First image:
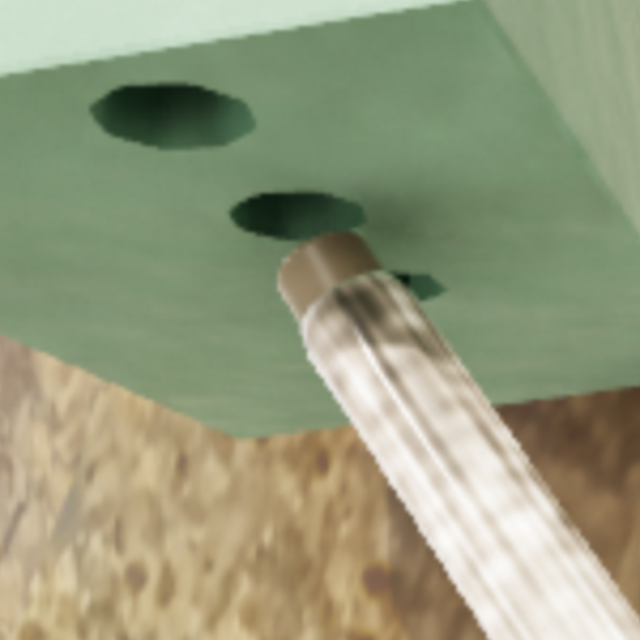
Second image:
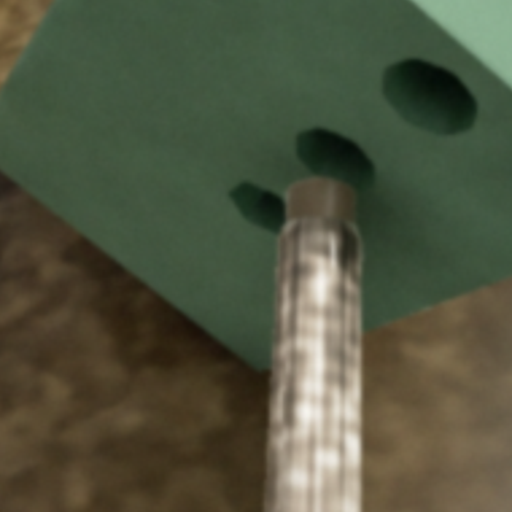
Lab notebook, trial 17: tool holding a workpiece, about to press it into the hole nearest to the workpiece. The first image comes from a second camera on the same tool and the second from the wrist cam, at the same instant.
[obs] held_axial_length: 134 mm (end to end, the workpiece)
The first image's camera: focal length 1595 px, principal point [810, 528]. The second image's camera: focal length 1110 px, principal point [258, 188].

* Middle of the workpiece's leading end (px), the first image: [315, 254]
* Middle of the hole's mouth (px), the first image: [298, 216]
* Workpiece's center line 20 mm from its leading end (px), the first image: [435, 435]
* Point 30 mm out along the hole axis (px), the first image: [317, 560]
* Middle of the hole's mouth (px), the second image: [335, 160]
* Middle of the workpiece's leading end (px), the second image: [321, 184]
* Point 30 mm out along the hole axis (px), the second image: [215, 351]
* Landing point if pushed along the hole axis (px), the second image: [331, 167]
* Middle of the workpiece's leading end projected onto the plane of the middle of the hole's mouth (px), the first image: [313, 222]
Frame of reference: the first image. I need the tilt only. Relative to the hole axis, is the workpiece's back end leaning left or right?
Right
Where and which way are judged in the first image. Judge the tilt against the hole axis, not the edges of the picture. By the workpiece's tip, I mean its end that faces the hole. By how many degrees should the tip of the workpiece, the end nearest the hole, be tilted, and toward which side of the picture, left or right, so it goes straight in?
26.4° to the right
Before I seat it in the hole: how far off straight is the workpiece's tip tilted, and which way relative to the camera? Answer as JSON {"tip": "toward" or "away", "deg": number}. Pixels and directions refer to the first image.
{"tip": "away", "deg": 12.7}
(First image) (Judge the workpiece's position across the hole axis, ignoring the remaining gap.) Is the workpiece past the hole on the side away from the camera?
Yes
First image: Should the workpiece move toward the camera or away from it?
toward
